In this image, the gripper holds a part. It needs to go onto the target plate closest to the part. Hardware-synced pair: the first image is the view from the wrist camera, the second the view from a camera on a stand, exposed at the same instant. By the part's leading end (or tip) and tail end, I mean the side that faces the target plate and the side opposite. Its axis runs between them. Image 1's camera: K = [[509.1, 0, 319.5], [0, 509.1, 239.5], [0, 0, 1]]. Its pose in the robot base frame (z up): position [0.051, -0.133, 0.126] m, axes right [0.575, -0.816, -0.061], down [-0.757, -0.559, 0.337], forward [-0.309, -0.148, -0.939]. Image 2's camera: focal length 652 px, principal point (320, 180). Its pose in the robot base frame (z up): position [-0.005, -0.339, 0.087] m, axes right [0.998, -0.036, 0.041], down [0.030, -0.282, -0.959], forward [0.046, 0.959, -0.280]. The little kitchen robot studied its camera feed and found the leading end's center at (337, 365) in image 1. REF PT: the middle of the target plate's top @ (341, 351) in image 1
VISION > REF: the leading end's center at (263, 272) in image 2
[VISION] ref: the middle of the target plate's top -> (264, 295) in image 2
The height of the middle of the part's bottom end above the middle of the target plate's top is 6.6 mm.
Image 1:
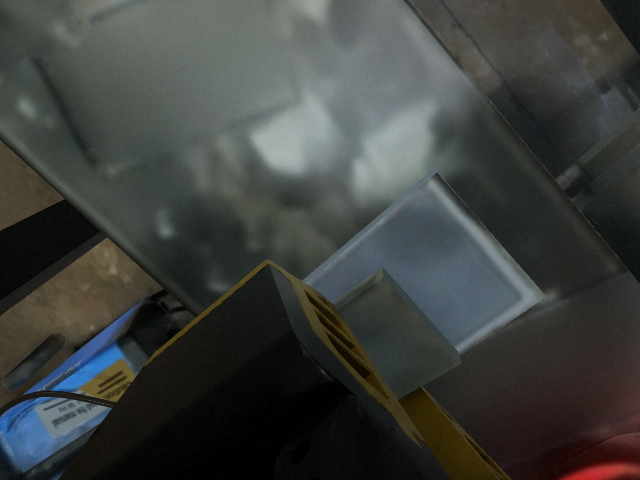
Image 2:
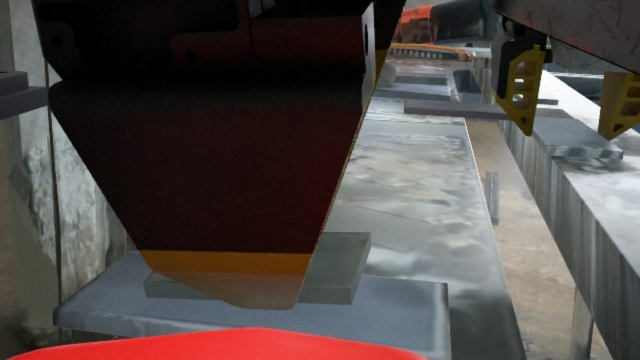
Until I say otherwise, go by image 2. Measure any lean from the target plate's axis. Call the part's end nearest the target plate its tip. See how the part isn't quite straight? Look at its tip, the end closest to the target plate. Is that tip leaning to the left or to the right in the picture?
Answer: Right

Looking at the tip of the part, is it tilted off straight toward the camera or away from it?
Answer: Away

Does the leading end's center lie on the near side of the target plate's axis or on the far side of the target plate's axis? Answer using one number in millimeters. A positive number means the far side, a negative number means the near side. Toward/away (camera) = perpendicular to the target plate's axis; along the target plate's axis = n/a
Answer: +1

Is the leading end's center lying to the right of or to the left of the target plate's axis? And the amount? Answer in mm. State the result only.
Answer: Left, 1 mm
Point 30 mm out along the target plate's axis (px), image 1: (338, 426)
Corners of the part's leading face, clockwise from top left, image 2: (187, 245), (371, 247), (357, 305), (143, 300)
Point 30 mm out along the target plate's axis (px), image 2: (267, 191)
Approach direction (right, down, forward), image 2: [-0.04, 0.96, 0.28]
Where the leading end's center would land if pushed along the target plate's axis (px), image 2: (262, 294)
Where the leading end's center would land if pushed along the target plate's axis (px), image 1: (338, 351)

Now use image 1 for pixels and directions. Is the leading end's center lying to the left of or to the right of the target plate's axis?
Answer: Left

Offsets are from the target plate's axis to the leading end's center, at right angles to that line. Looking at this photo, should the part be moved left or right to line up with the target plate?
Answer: It should be moved right.
